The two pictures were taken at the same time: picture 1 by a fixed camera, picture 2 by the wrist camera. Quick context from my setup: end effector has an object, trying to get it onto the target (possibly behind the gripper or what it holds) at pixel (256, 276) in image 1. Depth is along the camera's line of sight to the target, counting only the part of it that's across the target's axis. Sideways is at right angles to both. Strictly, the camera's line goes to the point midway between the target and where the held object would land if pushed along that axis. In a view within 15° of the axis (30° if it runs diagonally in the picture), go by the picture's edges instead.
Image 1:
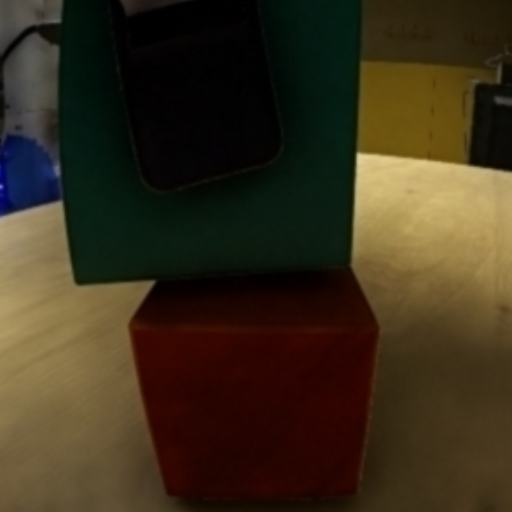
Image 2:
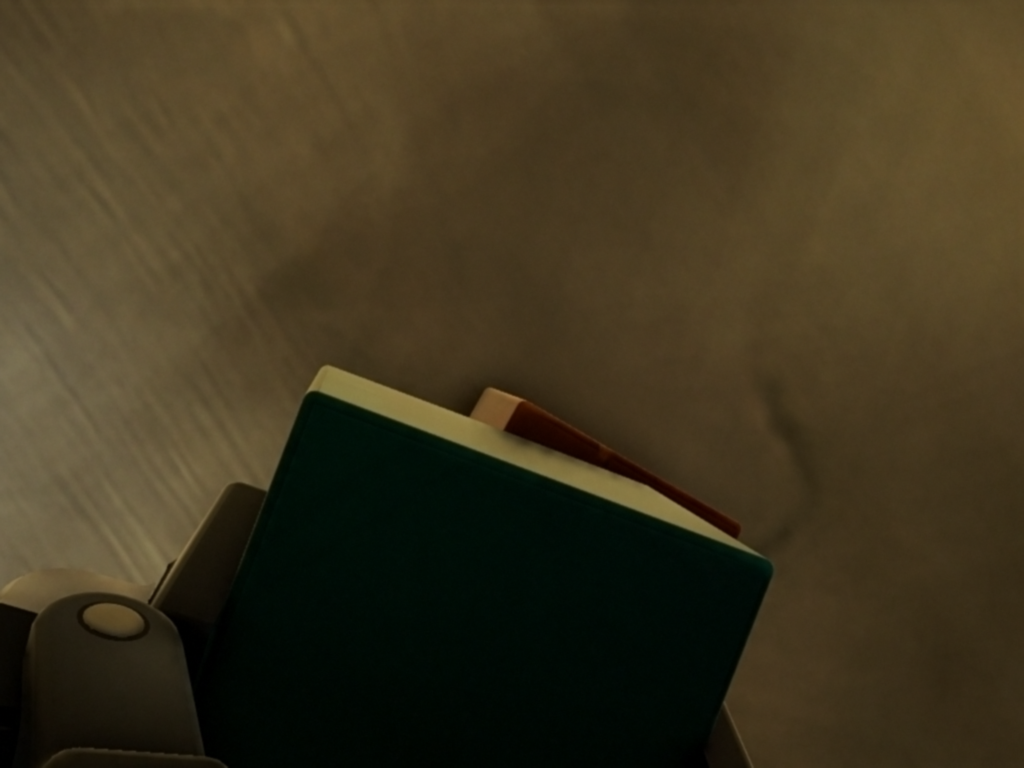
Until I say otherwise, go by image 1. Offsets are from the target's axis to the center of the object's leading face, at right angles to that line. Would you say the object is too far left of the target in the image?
Yes

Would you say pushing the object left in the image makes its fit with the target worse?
Yes

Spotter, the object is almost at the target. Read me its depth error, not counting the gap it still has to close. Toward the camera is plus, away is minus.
-19.1 mm

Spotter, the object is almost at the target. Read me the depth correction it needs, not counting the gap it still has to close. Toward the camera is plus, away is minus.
+19.1 mm

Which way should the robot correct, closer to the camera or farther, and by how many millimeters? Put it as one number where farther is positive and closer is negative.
-19.1 mm
